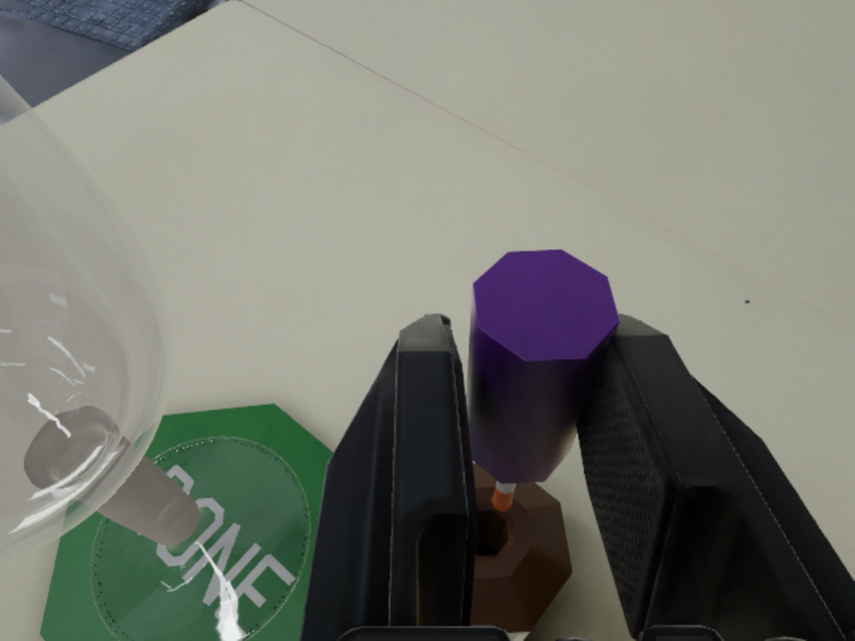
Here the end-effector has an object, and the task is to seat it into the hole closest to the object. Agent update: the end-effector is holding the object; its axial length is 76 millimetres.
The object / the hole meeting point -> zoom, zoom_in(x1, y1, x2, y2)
zoom_in(440, 460, 590, 610)
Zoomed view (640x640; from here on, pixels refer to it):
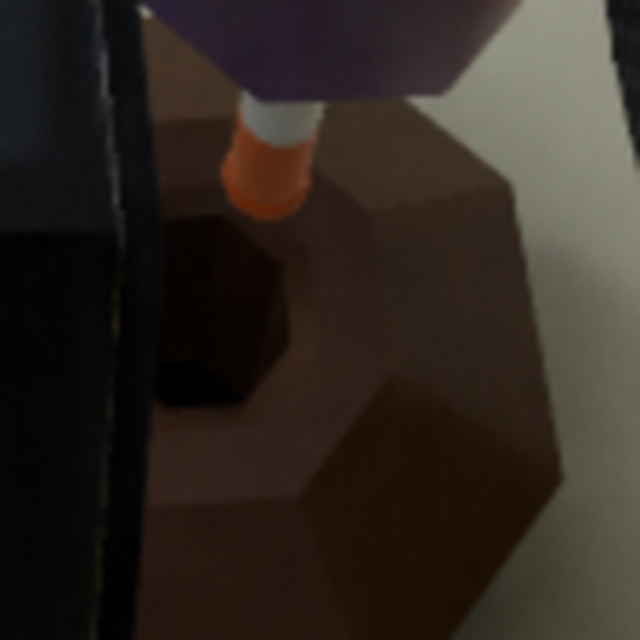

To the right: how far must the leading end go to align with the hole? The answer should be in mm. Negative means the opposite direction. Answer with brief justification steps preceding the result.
Leading end at (263, 190), hole at (195, 304)
Gap along the axis ≈ 17.6 mm
Pushed straight in, it lands at (245, 276)
Its miss has a component of 50.8 px to the right
Scale that way ≈ 16.93 px/mm
Offset = 50.8 / 16.93 = 3.0 mm
Final answer: -3.0

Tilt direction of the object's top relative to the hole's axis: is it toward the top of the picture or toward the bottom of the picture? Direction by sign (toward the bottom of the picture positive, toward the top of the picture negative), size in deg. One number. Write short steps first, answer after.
Leading end at (263, 190)
20 mm back along its center line: (293, 45)
If it were straight, that would be at (288, 67)
The difference has a component of 22.6 px toward the top of the picture
At about 20.57 px/mm, that's 22.6 / 20.57 = 1.1 mm
Its top leans asin(1.1 / 20) = 3° that way, so its leading end points toward the bottom of the picture
Final answer: -3

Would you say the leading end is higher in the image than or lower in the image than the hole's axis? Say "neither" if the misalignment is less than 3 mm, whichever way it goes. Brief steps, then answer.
Leading end at (263, 190), hole at (195, 304)
Gap along the axis ≈ 17.6 mm
Pushed straight in, it lands at (245, 276)
Its miss has a component of 27.4 px toward the top of the picture
Scale that way ≈ 17.28 px/mm
Offset = 27.4 / 17.28 = 1.6 mm
Final answer: neither

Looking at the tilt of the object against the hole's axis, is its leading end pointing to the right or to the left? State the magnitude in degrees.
Left, 1°
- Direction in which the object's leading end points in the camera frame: [0.02, 0.58, 0.81]
